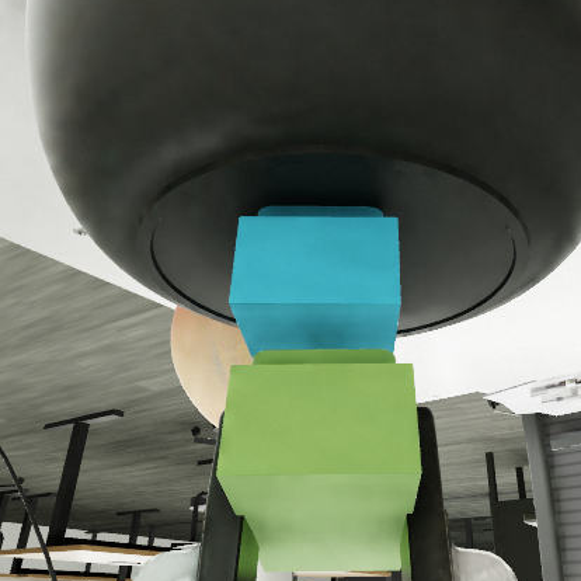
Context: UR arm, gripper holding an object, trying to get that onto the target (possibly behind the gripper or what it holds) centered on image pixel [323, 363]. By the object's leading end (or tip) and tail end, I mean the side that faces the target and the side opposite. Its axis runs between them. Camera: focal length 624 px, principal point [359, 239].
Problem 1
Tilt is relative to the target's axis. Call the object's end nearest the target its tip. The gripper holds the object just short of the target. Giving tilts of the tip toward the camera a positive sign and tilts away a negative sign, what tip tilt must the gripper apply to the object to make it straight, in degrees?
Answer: +9°
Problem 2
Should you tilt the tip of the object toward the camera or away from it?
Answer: toward
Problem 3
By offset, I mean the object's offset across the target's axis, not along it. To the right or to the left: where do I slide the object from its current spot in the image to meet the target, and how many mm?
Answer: To the left, 2 mm
